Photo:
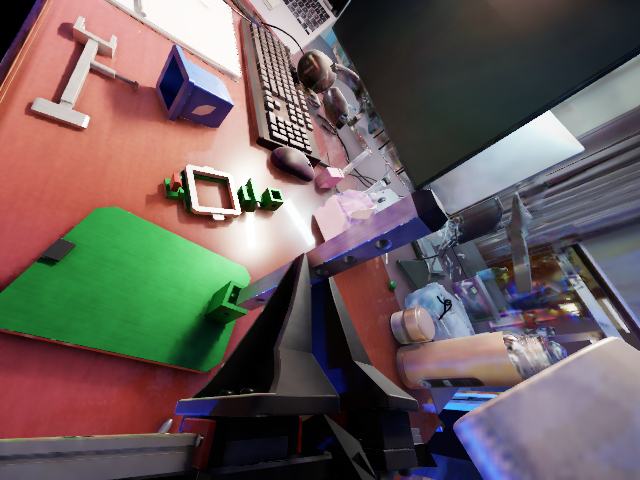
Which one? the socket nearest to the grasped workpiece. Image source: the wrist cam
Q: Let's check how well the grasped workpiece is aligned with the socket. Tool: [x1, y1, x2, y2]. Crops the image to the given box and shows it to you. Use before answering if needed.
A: [190, 270, 290, 370]
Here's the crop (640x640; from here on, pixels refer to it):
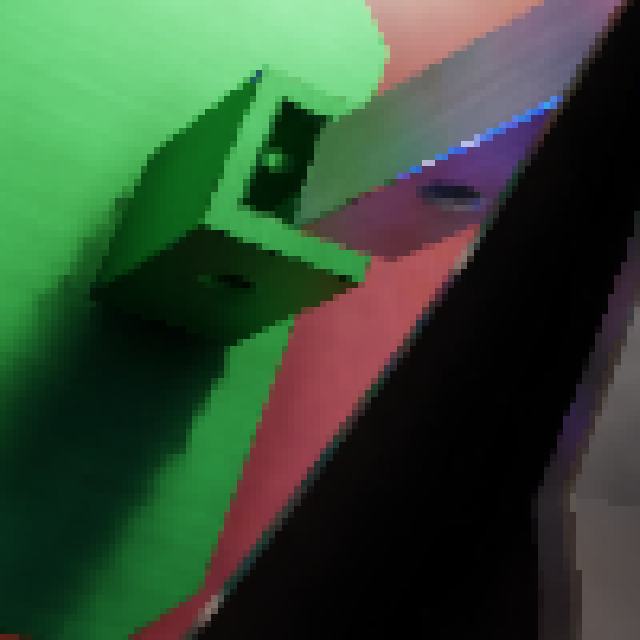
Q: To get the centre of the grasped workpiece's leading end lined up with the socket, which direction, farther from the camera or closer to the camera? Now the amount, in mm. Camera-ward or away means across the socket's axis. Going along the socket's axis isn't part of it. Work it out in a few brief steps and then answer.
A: Leading end at (347, 198), socket at (313, 173)
Gap along the axis ≈ 18.3 mm
Pushed straight in, it lands at (287, 232)
Its miss has a component of 51.7 px closer to the camera
Scale that way ≈ 7.14 px/mm
Offset = 51.7 / 7.14 = 7.2 mm
=> Farther, 7.2 mm
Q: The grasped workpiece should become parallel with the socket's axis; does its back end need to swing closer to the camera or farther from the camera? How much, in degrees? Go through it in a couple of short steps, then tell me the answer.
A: If it were straight, the grasped workpiece would be seen about 28° from end-on
It's seen about 32° from end-on
Its back end leans 32 - 28 = 4° farther from the camera, so its leading end points closer to the camera
=> Closer, 4 degrees
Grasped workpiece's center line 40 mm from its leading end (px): (531, 107)
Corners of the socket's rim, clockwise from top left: (281, 102), (380, 143), (345, 246), (240, 206)
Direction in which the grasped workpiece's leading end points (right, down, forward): [-0.71, 0.41, 0.57]
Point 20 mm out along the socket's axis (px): (378, 133)
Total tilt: 4 degrees
